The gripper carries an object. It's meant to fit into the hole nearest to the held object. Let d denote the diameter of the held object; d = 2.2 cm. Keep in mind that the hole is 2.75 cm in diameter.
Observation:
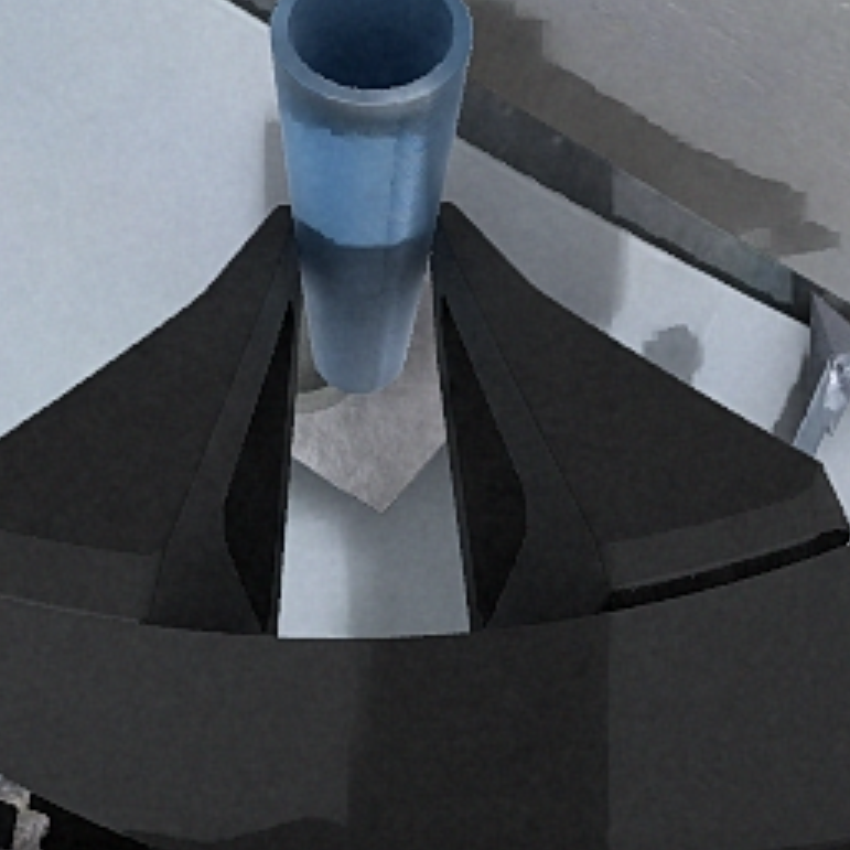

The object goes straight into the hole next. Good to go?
Not yet. Tilt the object's rear end 3° right and 27° toward the bottom of the picture, pivoting on its leading end. Shift the object 14 mm left. Then push it straight in.
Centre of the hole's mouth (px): [299, 350]
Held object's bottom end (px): [359, 350]
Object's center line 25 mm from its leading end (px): [360, 316]
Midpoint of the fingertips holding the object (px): [365, 233]
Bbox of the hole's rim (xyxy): [243, 296, 356, 403]
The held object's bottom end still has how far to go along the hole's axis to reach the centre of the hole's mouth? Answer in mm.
Unclear from nearly end-on: roughly 0 to 18 mm. A look from the side would settle it.
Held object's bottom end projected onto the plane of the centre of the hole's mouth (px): [357, 347]
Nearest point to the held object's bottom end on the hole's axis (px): [299, 354]
